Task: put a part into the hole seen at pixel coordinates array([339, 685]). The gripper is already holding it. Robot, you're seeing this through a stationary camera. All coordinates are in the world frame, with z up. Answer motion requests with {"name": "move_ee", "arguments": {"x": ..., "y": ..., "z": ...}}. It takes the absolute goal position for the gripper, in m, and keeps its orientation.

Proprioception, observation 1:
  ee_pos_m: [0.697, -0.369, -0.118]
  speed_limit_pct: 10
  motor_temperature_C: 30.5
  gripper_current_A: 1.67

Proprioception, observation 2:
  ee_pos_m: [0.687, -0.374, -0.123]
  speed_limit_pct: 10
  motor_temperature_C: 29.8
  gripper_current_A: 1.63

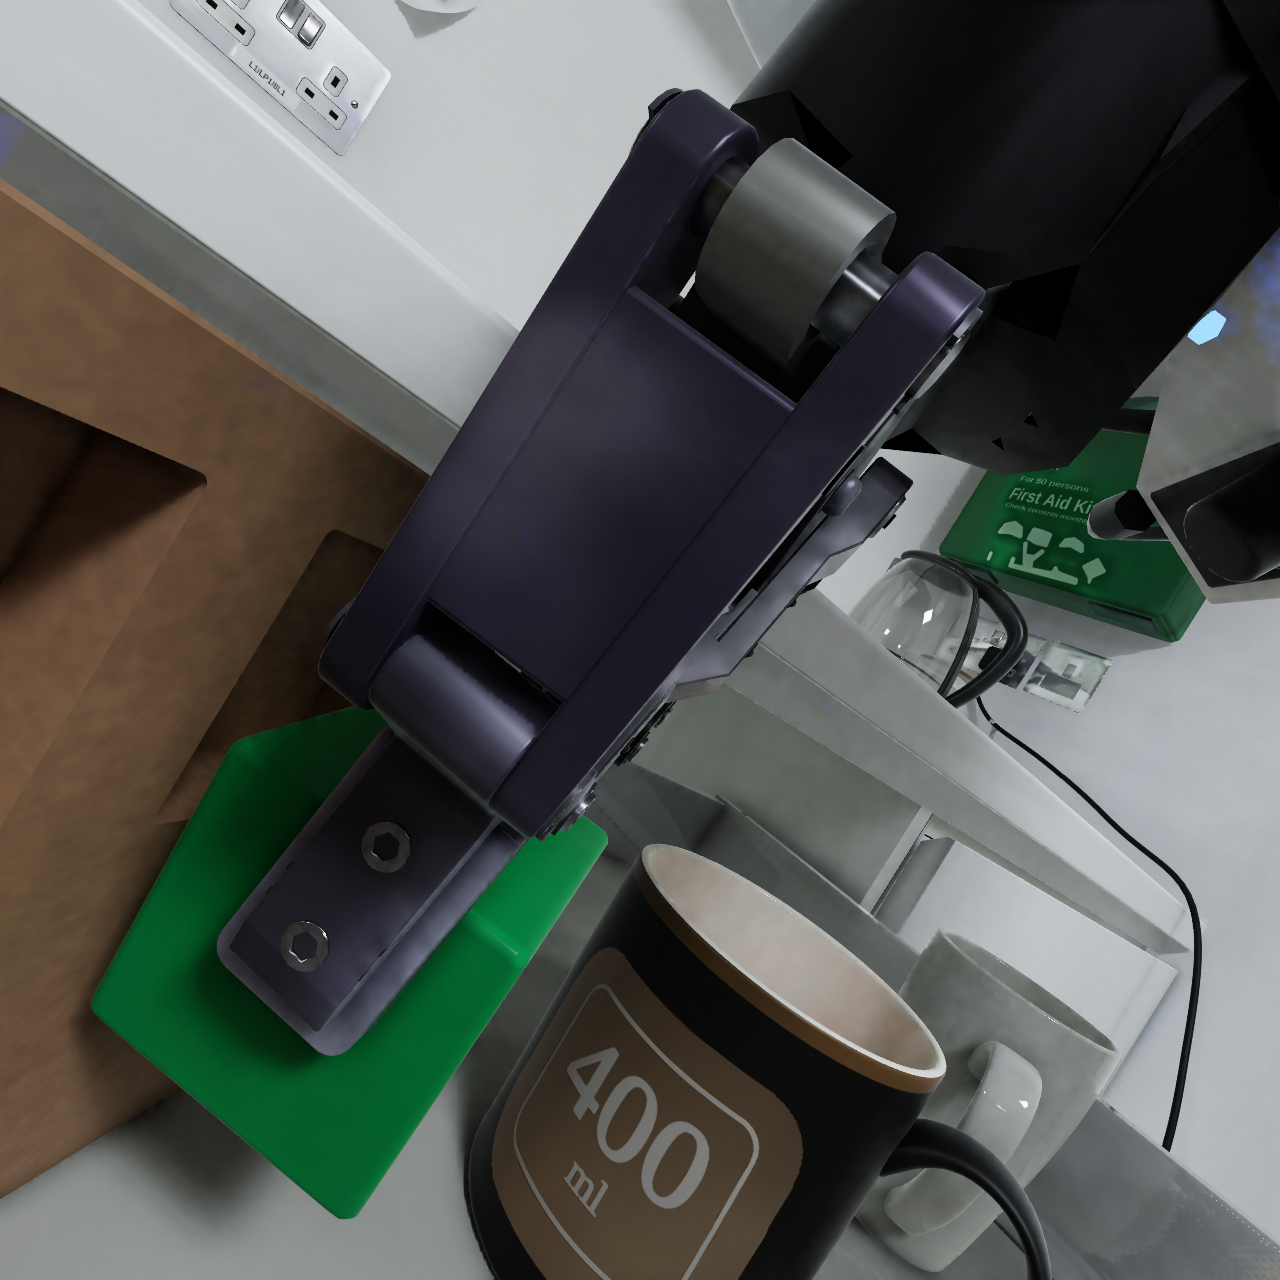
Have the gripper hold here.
{"name": "move_ee", "arguments": {"x": 0.687, "y": -0.374, "z": -0.123}}
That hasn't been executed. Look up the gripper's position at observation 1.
[0.697, -0.369, -0.118]
